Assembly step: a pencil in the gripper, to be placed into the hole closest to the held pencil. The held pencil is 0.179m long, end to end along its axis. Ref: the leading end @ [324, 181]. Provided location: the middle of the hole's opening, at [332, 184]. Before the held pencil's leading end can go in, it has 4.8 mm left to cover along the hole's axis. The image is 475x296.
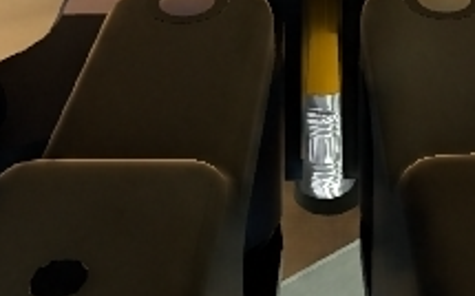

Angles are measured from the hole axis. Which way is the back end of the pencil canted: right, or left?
It's canted right.
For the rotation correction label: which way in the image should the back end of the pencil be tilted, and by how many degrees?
Left, 11°
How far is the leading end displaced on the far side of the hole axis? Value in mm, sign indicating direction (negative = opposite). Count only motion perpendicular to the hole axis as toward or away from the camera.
-4
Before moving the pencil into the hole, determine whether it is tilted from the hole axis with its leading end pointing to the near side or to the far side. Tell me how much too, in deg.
Near side, 6 deg
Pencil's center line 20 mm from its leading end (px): [321, 46]
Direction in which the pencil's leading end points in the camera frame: [-0.03, 0.87, 0.49]
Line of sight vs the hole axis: 44 deg
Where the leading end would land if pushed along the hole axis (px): [331, 206]
